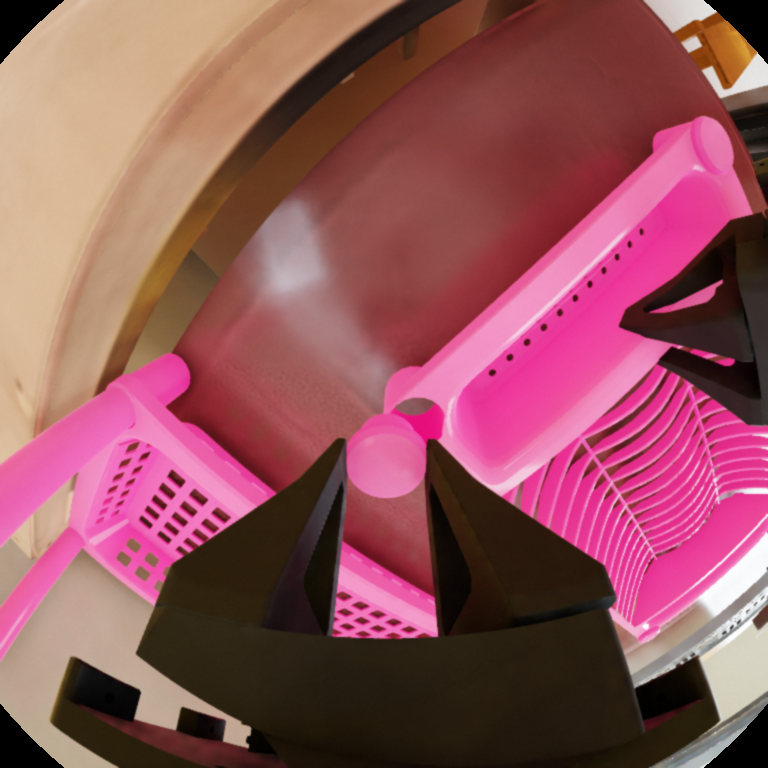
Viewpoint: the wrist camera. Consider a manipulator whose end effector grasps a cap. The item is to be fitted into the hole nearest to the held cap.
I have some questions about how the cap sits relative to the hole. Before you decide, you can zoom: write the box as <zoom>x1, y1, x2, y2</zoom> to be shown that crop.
<zoom>340, 330, 520, 510</zoom>
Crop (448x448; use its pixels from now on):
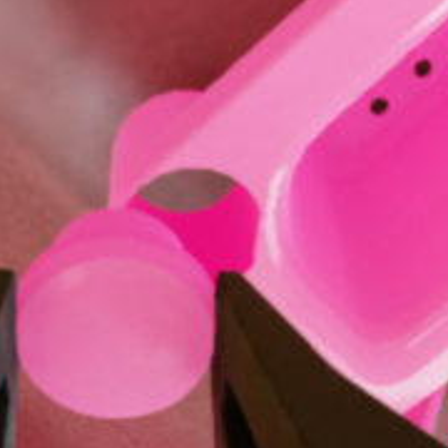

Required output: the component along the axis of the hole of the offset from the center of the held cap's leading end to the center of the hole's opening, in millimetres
6.9

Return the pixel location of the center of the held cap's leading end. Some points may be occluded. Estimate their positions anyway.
(117, 270)

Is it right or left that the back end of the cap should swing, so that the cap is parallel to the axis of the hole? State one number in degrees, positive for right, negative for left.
-1

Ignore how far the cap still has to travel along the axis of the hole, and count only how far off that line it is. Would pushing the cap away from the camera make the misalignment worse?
Yes

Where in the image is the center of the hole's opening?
(192, 234)

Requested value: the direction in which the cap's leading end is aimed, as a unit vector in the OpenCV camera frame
[0.02, -0.36, 0.93]

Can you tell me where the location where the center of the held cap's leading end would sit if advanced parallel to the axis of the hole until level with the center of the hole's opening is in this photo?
(118, 249)

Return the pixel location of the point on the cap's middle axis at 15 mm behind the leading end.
(115, 323)

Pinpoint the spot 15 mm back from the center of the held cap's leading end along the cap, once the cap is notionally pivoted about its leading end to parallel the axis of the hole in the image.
(114, 324)
